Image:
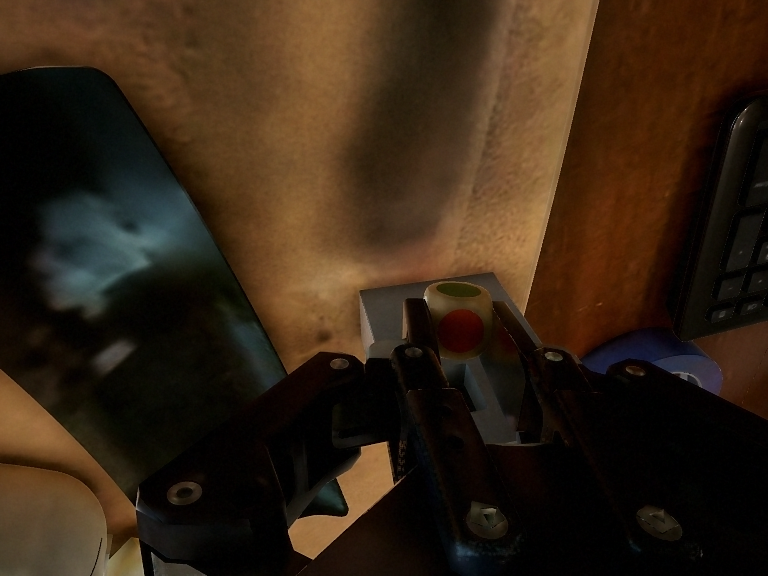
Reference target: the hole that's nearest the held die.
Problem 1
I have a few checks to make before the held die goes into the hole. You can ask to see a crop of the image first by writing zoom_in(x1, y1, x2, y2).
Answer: zoom_in(320, 240, 600, 520)
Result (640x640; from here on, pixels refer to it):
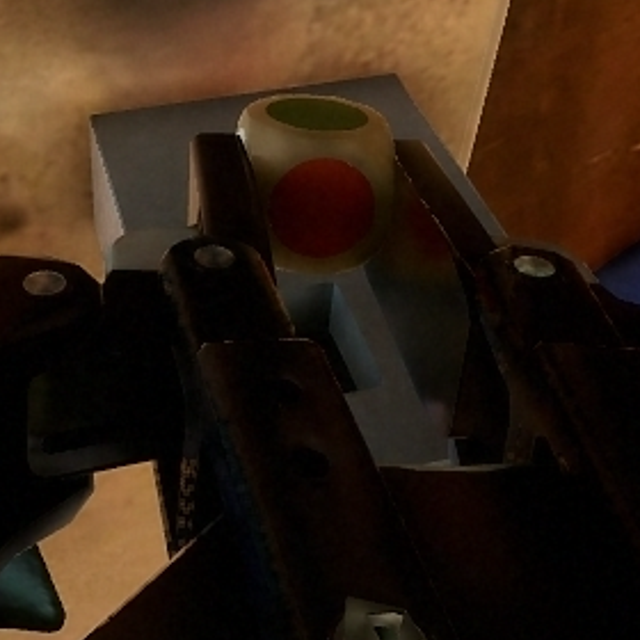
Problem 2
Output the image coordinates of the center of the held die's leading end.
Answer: (302, 245)
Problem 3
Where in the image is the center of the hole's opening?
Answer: (292, 342)
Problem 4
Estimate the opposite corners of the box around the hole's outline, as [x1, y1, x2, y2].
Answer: [205, 280, 387, 412]
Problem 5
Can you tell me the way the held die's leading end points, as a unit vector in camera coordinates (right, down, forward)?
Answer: [-0.05, 0.95, 0.31]
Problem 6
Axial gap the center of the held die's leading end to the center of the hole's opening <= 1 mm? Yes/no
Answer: no
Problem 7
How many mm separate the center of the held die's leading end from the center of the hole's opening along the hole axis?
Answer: 27.0 mm
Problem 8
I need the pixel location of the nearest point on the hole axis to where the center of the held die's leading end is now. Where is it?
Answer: (304, 223)
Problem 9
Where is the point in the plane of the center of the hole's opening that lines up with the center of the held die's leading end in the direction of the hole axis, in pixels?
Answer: (291, 366)
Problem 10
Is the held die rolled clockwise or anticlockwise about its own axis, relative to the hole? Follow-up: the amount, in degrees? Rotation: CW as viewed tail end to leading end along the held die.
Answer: clockwise, 11.3°
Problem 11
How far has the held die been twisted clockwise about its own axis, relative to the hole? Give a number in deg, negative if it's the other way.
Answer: 11.3
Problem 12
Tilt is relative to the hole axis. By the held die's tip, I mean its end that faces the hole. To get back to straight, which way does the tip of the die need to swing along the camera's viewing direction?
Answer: Away from the camera
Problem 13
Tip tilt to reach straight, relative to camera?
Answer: 19.1° away from the camera.
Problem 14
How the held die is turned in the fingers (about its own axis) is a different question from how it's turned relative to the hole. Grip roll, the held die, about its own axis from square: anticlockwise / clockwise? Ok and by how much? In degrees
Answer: clockwise, 0.6°
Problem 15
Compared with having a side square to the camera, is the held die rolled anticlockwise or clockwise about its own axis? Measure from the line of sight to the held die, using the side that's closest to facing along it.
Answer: anticlockwise
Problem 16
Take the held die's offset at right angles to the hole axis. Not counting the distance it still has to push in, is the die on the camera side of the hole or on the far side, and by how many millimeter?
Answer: On the camera side, 5.1 mm.
